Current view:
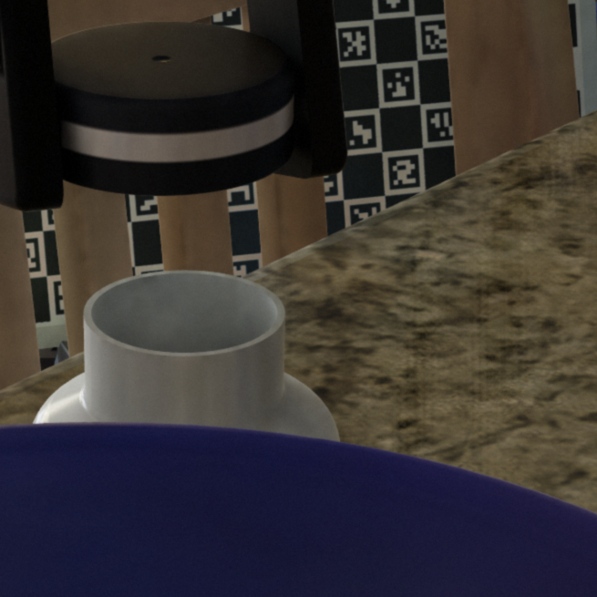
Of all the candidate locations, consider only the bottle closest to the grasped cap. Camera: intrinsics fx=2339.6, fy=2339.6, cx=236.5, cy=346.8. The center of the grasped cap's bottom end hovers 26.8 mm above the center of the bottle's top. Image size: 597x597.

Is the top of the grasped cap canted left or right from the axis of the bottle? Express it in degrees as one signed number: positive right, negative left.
0

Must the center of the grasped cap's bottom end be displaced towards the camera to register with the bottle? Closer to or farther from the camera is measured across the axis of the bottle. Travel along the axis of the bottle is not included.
yes

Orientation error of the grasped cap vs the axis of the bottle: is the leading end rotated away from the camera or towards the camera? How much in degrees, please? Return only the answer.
towards, 1°
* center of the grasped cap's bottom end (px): [162, 149]
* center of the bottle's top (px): [184, 311]
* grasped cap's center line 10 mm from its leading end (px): [162, 86]
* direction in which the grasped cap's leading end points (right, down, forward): [-0.01, 0.90, 0.43]
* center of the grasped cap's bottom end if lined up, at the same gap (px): [184, 151]
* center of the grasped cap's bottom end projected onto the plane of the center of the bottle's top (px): [163, 308]
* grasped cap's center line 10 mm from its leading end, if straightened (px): [162, 87]
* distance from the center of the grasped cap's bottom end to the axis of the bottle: 3.5 mm
